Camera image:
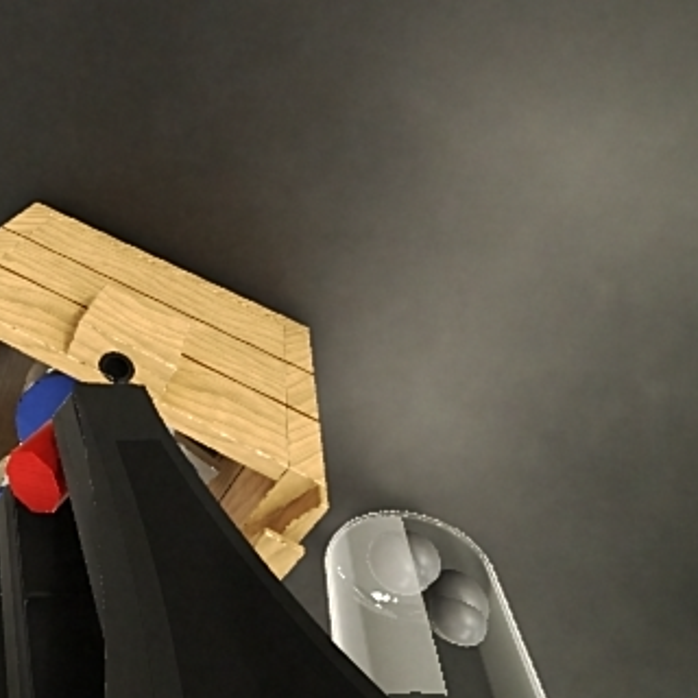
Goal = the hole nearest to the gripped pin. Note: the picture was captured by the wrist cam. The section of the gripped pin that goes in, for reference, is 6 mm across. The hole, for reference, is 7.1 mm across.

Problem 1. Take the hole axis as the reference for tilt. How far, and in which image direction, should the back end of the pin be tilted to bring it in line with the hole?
15.3° to the right
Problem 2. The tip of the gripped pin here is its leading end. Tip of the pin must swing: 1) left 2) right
1
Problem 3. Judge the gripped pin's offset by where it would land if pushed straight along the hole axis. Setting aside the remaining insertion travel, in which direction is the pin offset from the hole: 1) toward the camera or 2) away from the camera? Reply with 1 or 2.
2
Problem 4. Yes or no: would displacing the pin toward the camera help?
Yes
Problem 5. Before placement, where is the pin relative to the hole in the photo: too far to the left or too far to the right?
It's too far to the right.
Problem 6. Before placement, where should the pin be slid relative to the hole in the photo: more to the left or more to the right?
It should be slid more to the left.
